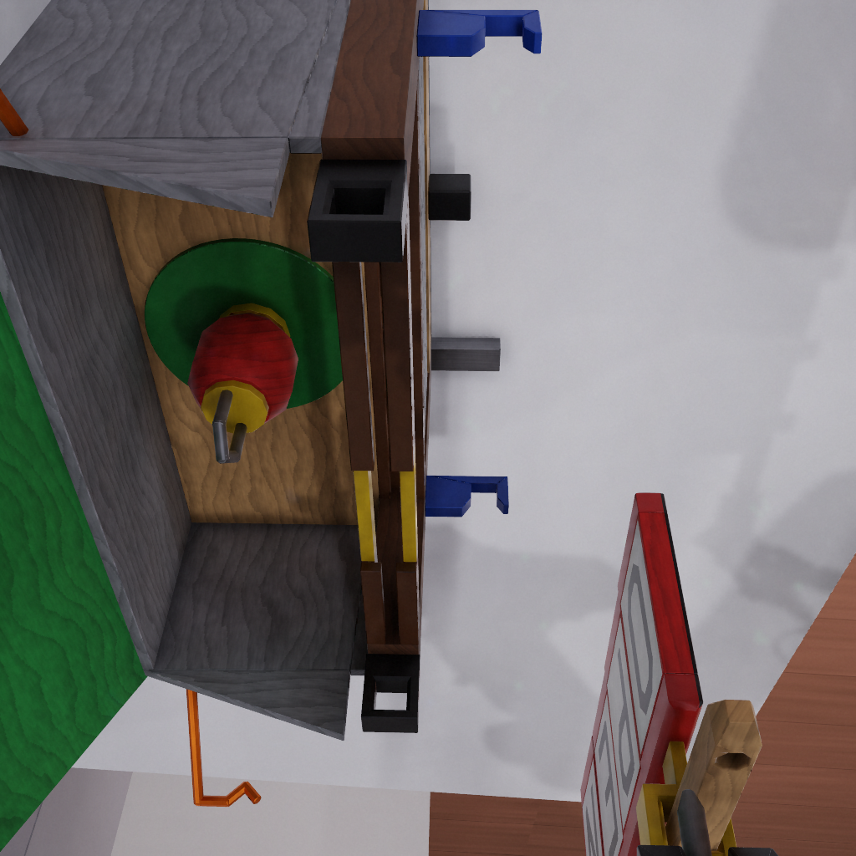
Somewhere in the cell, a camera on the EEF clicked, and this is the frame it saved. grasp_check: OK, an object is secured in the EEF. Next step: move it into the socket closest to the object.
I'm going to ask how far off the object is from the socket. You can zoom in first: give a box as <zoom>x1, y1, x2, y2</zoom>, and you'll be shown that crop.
<zoom>590, 656, 790, 856</zoom>
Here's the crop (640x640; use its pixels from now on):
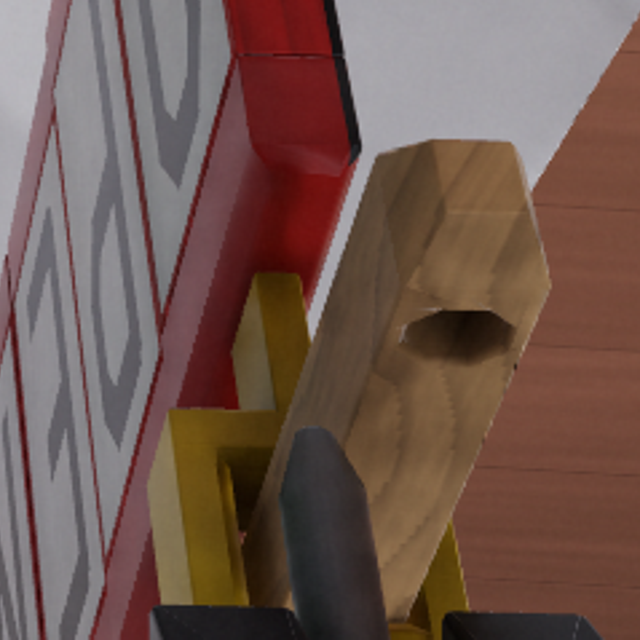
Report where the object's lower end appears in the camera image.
(312, 430)
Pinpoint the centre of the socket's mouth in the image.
(456, 336)
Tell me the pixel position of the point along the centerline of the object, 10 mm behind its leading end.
(337, 593)
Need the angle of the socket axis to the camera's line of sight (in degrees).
63
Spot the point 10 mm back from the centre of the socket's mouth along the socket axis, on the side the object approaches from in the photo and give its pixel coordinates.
(489, 496)
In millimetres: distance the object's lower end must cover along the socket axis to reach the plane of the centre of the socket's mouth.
1.6 mm
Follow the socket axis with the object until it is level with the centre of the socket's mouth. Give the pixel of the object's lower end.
(307, 405)
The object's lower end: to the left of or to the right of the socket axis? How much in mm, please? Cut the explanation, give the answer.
9.6 mm left
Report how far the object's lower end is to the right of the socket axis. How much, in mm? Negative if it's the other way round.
-9.6
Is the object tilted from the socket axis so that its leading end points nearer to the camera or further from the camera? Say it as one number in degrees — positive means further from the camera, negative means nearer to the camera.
-4
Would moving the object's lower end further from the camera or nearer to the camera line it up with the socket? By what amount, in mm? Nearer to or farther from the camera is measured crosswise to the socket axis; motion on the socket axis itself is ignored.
6.9 mm nearer
